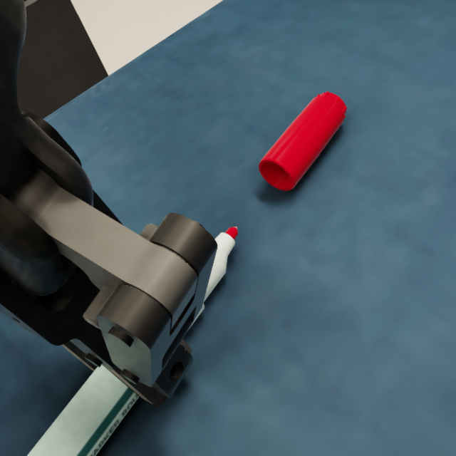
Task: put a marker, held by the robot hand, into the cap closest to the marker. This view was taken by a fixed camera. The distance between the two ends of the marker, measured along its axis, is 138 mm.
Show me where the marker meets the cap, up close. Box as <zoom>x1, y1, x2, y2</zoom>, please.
<zoom>200, 120, 340, 260</zoom>
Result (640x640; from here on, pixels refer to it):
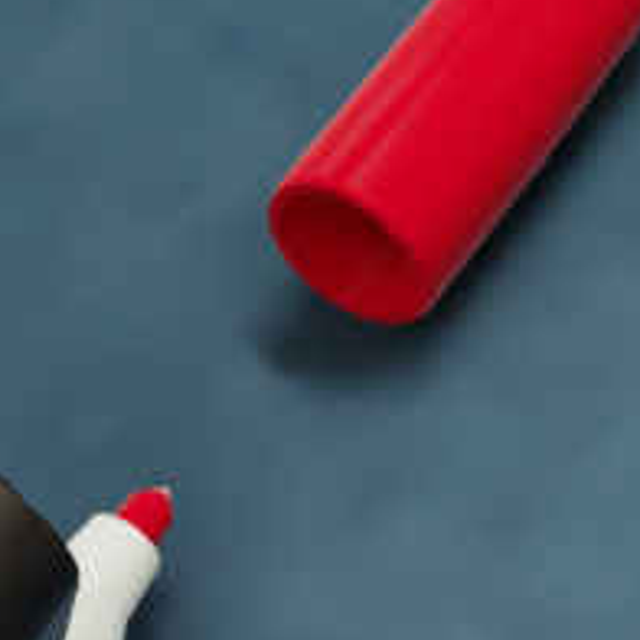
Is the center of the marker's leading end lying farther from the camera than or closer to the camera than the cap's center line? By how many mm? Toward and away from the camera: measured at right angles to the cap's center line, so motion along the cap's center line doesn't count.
farther, 2 mm
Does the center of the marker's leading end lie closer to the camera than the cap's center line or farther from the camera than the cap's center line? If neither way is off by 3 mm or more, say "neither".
neither
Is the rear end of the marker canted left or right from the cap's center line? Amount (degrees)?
right, 1°
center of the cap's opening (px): [347, 254]
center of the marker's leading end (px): [168, 487]
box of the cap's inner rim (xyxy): [278, 192, 418, 315]
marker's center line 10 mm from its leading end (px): [102, 573]
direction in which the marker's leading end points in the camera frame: [0.55, -0.71, 0.45]
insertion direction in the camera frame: [0.57, -0.71, 0.43]
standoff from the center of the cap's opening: 27 mm
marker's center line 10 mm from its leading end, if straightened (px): [99, 573]
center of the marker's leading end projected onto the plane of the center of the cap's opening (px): [344, 267]
